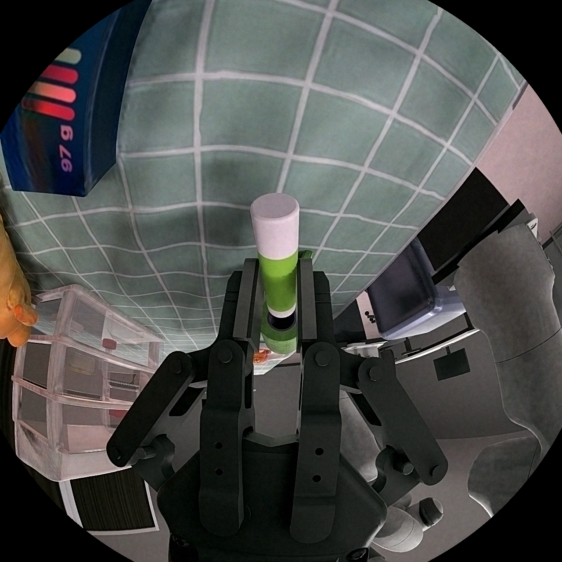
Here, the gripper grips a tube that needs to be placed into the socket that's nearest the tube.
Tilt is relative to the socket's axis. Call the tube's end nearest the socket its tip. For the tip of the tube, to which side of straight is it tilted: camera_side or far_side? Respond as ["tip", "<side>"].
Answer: ["tip", "camera_side"]
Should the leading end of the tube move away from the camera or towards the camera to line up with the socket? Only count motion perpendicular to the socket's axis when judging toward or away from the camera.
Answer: Away
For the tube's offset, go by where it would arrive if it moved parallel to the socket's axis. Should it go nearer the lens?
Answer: No
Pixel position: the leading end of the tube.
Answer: [281, 305]
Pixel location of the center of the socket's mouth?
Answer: [281, 317]
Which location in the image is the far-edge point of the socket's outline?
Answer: [281, 305]
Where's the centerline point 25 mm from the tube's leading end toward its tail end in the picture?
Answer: [279, 281]
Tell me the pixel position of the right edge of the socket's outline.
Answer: [294, 316]
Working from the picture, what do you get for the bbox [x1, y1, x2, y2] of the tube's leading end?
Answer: [267, 293, 295, 318]
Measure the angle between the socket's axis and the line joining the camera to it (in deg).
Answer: 20
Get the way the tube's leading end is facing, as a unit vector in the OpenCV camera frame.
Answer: [0.04, 0.57, 0.82]
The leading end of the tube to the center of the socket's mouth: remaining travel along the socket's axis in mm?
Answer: 25.7 mm
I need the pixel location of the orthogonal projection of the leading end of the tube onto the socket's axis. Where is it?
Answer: [280, 302]
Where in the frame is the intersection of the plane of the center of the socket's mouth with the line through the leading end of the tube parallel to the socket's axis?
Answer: [282, 320]
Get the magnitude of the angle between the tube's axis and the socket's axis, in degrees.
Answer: 5
